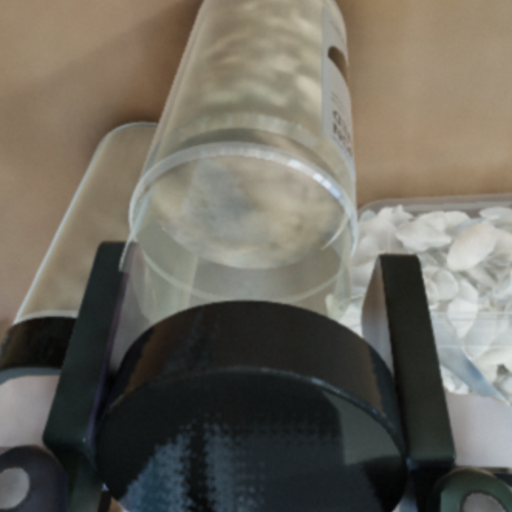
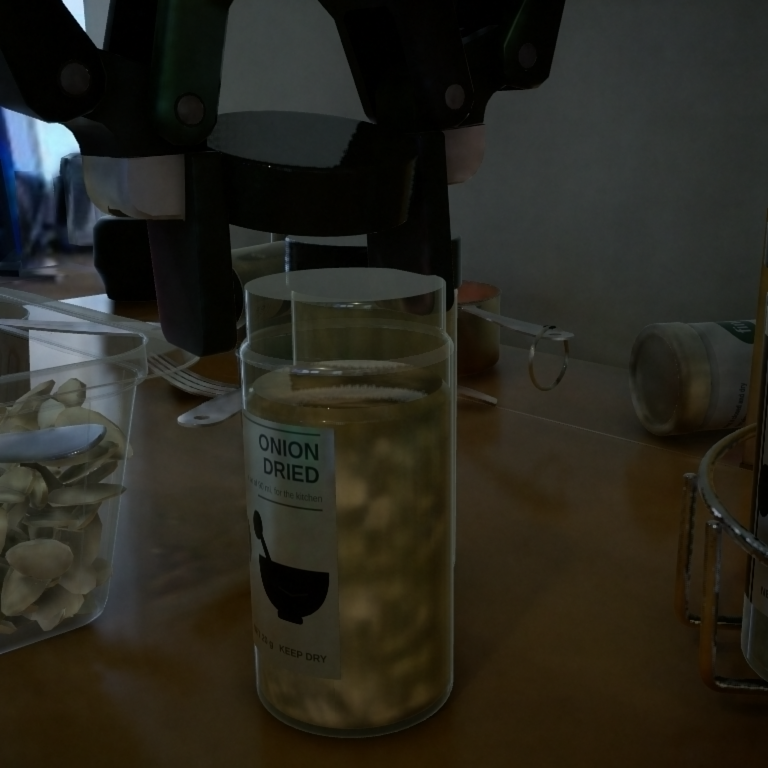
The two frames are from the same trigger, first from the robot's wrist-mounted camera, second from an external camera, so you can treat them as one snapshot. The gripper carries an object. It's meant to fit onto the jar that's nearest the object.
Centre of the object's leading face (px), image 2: (299, 200)
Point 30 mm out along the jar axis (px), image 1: (206, 476)
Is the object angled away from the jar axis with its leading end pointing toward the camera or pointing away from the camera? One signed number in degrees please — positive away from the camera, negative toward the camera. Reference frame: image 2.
+12
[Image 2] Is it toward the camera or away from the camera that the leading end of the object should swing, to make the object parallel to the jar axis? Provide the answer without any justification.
Toward
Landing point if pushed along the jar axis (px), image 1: (263, 321)
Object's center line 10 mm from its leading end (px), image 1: (250, 462)
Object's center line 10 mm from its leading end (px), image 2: (302, 149)
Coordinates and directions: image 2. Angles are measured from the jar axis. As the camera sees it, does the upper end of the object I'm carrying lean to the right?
Yes
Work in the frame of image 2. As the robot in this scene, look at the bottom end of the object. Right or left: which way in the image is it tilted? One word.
left
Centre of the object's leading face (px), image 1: (255, 404)
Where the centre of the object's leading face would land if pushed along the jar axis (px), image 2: (301, 279)
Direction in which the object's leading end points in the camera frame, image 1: [0.06, -0.53, 0.84]
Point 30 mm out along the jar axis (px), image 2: (342, 124)
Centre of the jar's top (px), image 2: (345, 282)
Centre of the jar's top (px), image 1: (235, 290)
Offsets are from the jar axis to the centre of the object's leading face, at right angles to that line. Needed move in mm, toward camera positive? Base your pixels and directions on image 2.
4.8 mm
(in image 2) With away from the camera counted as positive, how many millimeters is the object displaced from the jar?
4.8 mm
